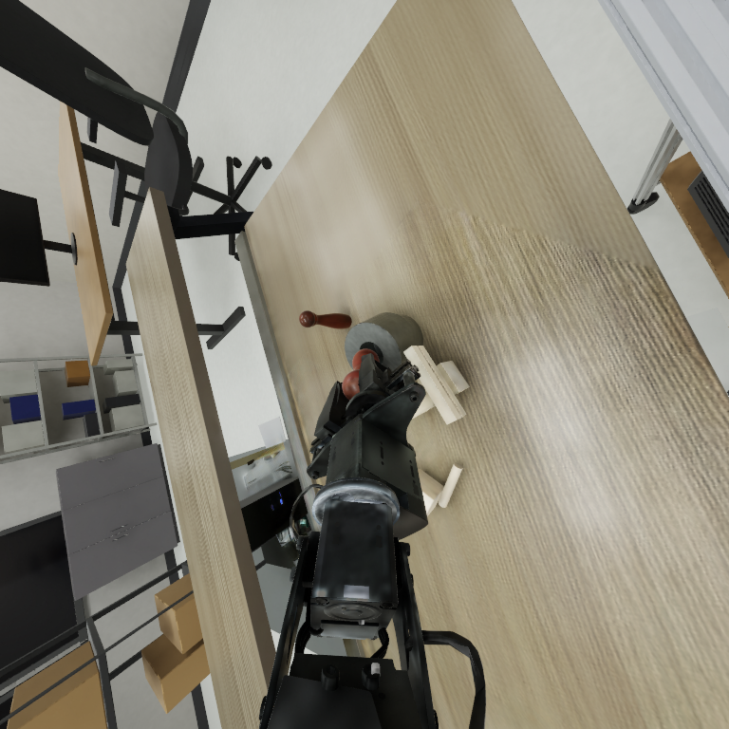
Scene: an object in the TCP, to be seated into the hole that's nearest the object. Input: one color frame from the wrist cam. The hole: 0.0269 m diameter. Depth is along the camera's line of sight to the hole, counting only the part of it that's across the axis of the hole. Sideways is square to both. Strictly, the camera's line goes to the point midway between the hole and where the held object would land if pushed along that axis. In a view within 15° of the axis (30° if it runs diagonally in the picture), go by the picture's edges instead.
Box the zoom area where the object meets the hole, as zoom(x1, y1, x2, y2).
zoom(290, 300, 410, 420)
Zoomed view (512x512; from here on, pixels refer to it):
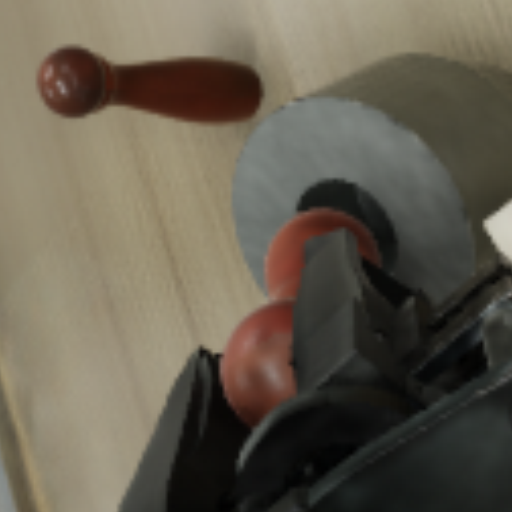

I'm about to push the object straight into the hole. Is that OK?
Not yet. Tilt the object's tail end 17.4° up in the image and 20.5° farther from the camera, pivoting on its leading end. Move the object 1 mm up in the image and 1 mm closer to the camera. Then push it straight in.
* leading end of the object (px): [326, 254]
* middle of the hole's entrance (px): [344, 236]
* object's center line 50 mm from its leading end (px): [296, 378]
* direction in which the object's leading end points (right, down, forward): [0.12, -0.46, 0.88]
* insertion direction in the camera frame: [0.55, -0.39, 0.74]
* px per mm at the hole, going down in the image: 4.5
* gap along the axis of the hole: 7 mm
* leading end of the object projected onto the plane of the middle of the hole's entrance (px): [343, 242]
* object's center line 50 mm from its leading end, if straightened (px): [179, 357]
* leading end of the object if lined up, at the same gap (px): [327, 248]
